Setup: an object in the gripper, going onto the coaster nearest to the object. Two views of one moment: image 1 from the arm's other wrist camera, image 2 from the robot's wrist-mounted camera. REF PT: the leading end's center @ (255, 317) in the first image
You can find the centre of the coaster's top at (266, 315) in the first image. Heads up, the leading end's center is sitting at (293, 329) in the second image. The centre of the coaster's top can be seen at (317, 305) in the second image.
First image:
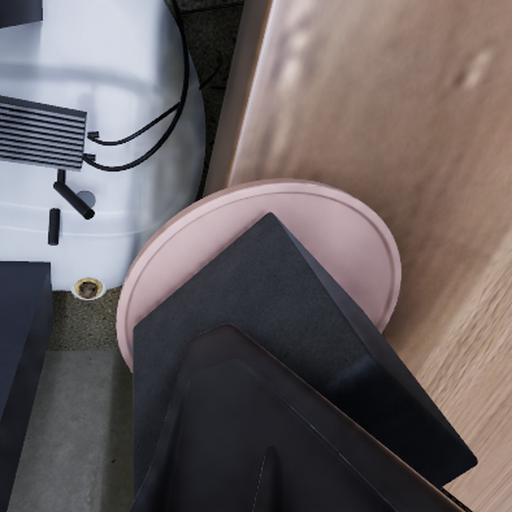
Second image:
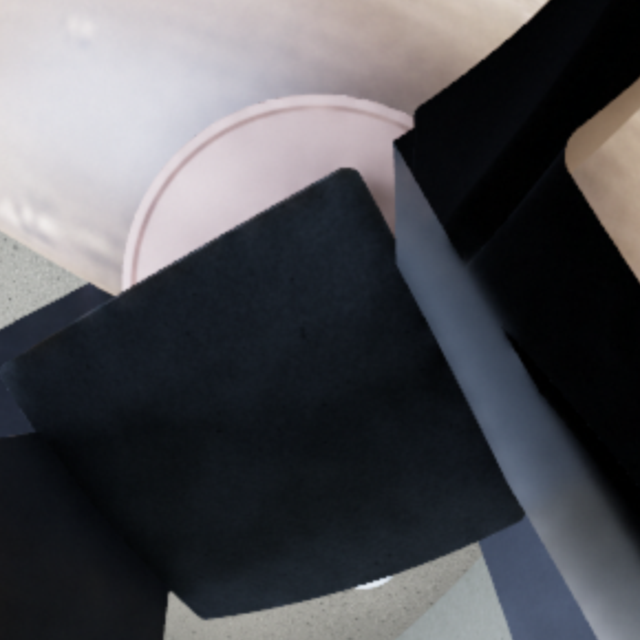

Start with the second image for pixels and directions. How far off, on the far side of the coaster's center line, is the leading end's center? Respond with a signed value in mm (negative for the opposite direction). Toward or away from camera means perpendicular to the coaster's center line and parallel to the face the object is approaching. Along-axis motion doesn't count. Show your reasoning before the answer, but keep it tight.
The second image: leading end at (293, 329), coaster at (317, 305)
The first image: leading end at (255, 317), coaster at (266, 315)
Let g be the gap along the axis, d the offset away from the second image's camera, and s the offset to the right in the second image
s ≈ -4.5 mm
In the second image it looks 5.6 mm out along the axis: 0.3 g + 0.95 d + 0.07 s = 5.6
In the first image it looks -0.7 mm out along the axis: 0.72 g - 0.2 d + 0.67 s = -0.7
Solving: g = 4.5 mm, d = 4.8 mm
=> 4.8
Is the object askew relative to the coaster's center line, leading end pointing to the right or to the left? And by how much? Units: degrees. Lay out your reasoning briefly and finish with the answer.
Leading end at (293, 329)
50 mm back along its center line: (257, 465)
If it were straight, that would be at (263, 466)
The difference has a component of 6.6 px to the left
At about 8.2 px/mm, that's 6.6 / 8.2 = 0.8 mm
Its back end leans asin(0.8 / 50) = 1° that way, so its leading end points to the right
=> right, 1°
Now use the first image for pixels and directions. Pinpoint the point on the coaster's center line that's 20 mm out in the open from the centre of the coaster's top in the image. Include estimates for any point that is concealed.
(286, 363)
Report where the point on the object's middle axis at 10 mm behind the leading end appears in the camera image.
(264, 340)
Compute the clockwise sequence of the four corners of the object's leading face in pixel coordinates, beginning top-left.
(131, 326), (269, 208), (363, 309), (245, 398)
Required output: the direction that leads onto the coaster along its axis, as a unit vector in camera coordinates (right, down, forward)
[-0.22, -0.49, 0.84]
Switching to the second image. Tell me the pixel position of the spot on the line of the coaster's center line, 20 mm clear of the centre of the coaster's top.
(314, 337)
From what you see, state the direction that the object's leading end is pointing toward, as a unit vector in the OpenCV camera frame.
[0.07, -0.12, 0.99]
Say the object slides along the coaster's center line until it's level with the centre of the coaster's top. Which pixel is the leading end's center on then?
(294, 322)
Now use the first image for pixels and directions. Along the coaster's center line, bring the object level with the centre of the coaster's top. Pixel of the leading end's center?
(251, 307)
